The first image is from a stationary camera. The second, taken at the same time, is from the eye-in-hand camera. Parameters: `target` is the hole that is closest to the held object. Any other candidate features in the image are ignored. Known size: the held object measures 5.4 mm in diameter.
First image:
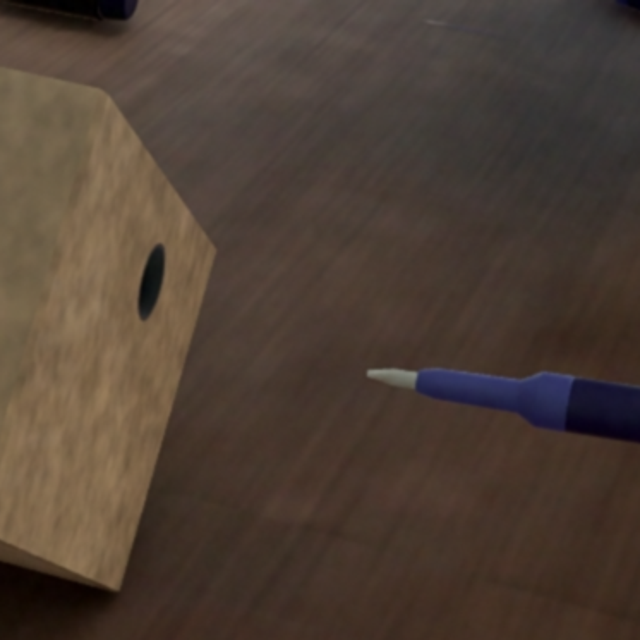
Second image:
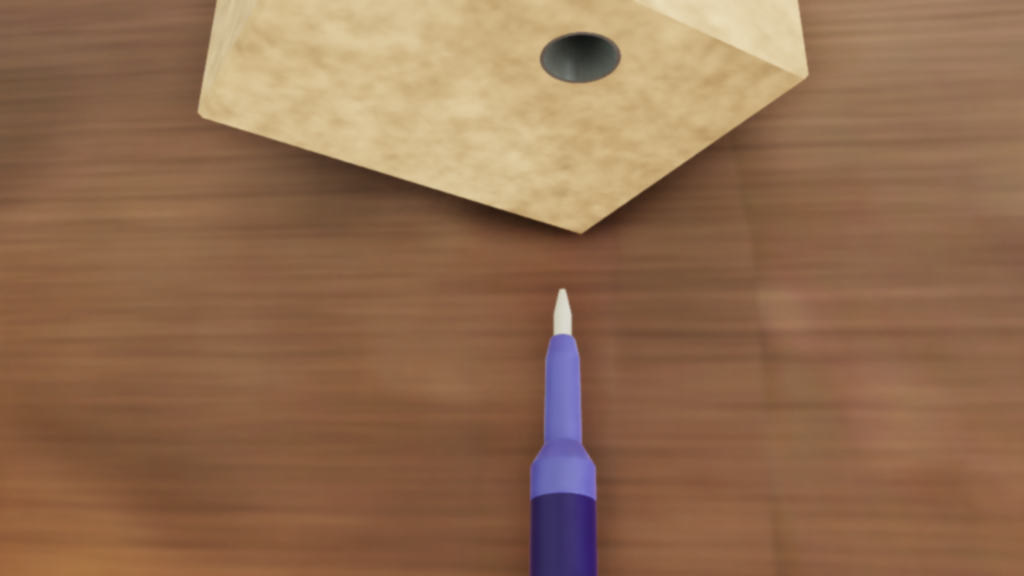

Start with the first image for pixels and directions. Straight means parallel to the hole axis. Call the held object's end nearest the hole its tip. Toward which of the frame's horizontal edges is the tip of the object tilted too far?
Toward the bottom edge

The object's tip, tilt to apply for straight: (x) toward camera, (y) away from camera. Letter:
x

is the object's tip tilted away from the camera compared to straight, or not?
yes

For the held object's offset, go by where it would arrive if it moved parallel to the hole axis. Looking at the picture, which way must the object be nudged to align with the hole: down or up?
Up

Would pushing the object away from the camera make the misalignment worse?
No

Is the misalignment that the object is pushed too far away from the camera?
No
